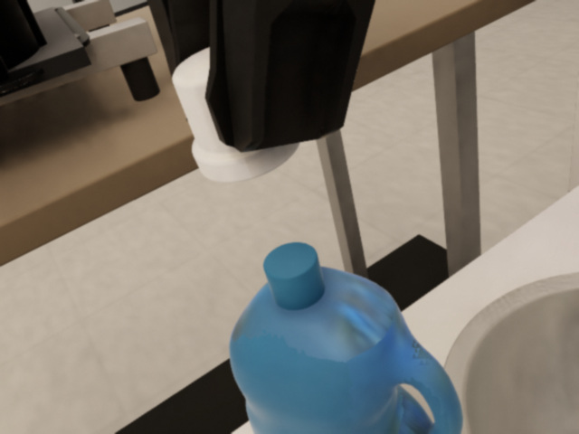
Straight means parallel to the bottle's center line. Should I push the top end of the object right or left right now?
Right
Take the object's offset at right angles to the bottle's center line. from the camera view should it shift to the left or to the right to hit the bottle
to the right
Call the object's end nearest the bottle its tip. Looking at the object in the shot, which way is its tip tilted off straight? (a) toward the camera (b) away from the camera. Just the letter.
b
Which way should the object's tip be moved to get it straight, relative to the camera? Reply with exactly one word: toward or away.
toward
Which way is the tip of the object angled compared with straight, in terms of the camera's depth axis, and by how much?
Away from the camera, 3°
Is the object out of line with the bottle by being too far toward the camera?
Yes
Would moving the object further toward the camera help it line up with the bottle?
No
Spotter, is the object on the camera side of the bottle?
Yes
